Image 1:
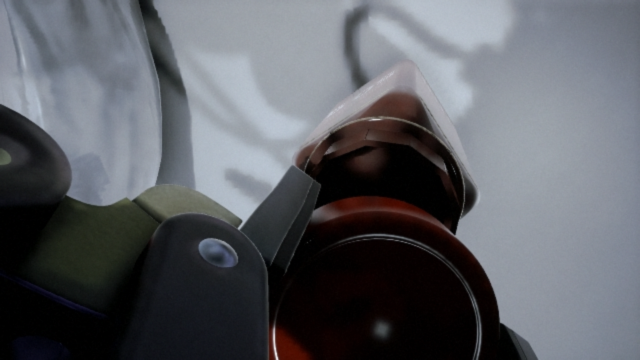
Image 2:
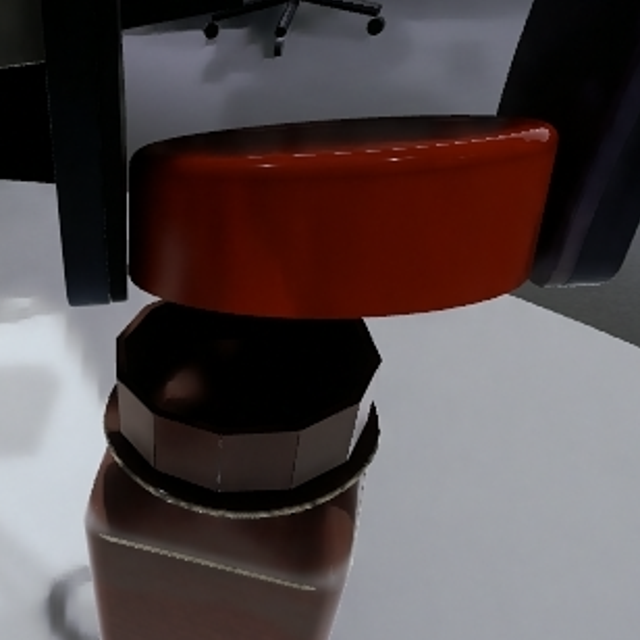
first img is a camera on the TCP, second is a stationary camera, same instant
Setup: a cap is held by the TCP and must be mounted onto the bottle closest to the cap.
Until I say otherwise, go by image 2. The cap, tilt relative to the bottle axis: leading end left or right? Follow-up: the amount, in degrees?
3.0° right
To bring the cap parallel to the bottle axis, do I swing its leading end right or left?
Left
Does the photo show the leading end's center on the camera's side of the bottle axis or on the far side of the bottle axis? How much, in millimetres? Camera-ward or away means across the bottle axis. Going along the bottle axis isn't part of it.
6.9 mm to the camera's side
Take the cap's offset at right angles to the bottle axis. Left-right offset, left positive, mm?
-7.8 mm
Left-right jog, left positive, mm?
7.8 mm
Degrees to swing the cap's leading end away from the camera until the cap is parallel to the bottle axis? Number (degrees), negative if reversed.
+17.7
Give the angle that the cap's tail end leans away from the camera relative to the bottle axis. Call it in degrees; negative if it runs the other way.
+17.7
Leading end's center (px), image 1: (367, 301)
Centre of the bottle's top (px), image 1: (376, 217)
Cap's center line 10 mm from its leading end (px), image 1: (373, 323)
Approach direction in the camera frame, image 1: [0.20, -0.35, 0.91]
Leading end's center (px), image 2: (312, 265)
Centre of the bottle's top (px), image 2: (240, 347)
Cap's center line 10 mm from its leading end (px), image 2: (319, 177)
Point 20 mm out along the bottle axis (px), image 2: (251, 221)
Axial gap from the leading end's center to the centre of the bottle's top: 18.0 mm
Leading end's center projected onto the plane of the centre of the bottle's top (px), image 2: (294, 381)
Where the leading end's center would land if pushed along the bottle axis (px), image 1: (374, 256)
